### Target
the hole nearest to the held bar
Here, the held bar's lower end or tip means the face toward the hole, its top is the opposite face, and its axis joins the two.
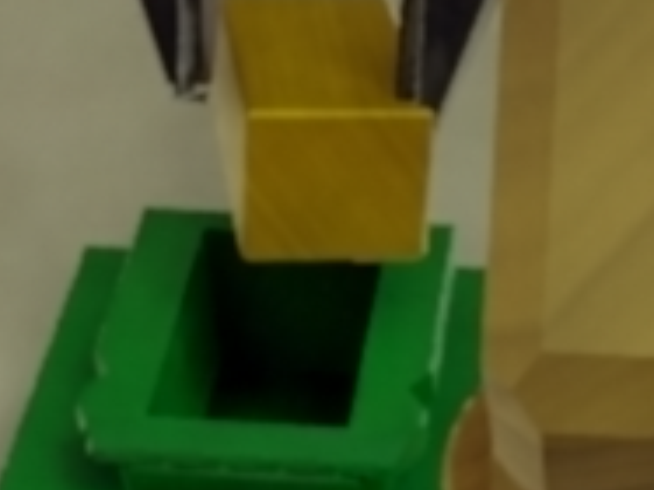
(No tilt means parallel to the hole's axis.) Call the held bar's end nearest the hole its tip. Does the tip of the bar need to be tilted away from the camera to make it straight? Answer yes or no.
yes
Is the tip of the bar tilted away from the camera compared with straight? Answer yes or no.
no
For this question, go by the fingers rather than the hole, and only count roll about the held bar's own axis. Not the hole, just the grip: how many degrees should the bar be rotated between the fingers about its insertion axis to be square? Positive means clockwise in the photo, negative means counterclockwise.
16°
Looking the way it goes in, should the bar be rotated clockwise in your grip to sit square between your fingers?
Yes
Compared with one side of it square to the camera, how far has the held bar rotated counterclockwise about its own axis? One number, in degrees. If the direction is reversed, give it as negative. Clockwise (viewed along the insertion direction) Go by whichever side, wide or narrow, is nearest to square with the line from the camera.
8
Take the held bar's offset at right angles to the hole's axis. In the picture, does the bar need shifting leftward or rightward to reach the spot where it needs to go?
It needs shifting leftward.
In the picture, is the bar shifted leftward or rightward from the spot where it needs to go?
It's shifted rightward.
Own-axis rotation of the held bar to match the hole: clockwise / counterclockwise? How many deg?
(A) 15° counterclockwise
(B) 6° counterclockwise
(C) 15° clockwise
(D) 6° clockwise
C
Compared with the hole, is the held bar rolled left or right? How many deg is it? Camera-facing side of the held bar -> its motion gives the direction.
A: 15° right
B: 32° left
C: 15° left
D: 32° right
A
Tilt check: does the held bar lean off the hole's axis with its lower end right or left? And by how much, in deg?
5° left
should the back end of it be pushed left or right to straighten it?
left
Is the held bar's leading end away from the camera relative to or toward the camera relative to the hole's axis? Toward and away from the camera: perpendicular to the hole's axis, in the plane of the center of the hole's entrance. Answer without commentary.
away
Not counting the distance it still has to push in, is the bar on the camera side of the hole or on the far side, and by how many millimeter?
On the far side, 10.6 mm.
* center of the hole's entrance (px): (272, 323)
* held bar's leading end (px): (316, 194)
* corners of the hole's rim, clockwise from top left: (202, 227), (388, 238), (350, 429), (143, 417)
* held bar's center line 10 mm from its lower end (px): (319, 91)
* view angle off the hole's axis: 53°
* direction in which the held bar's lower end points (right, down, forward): [-0.10, 0.78, 0.62]
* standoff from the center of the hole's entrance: 6.1 mm
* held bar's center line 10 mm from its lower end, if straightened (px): (309, 98)
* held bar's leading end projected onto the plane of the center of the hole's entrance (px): (319, 249)
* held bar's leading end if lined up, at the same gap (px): (267, 267)
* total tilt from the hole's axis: 9°
